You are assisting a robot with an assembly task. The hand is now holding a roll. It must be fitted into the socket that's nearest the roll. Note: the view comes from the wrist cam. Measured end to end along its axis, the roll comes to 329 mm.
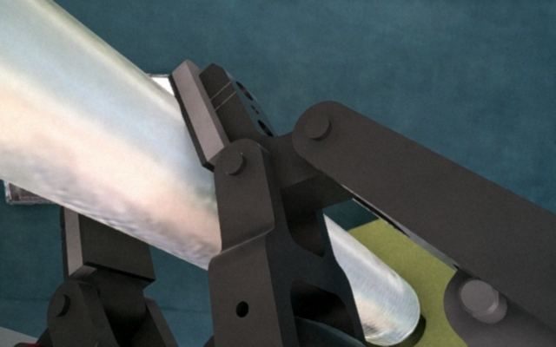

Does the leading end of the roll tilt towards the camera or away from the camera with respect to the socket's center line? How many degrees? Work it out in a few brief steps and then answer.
Leading end at [387, 310]
50 mm back along its center line: [341, 282]
If it were straight, that would be at [367, 267]
The difference has a component of 2.0 px towards the camera
At about 2.13 px/mm, that's 2.0 / 2.13 = 0.9 mm
Its rear end leans asin(0.9 / 50) = 1° that way, so its leading end points away from the camera
=> away, 1°

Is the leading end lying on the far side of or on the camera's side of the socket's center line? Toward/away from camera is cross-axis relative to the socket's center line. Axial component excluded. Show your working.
Leading end at [387, 310], socket at [387, 318]
Gap along the axis ≈ 5.8 mm
Pushed straight in, it lands at [389, 314]
Its miss has a component of 2.6 px away from the camera
Scale that way ≈ 1.92 px/mm
Offset = 2.6 / 1.92 = 1.4 mm
=> far side

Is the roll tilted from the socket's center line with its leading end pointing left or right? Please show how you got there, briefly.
Leading end at [387, 310]
50 mm back along its center line: [341, 282]
If it were straight, that would be at [367, 267]
The difference has a component of 30.5 px left
At about 2.33 px/mm, that's 30.5 / 2.33 = 13.1 mm
Its rear end leans asin(13.1 / 50) = 15° that way, so its leading end points right
=> right
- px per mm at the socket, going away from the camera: 1.9
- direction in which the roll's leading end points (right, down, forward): [0.57, 0.45, 0.69]
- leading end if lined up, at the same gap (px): [385, 314]
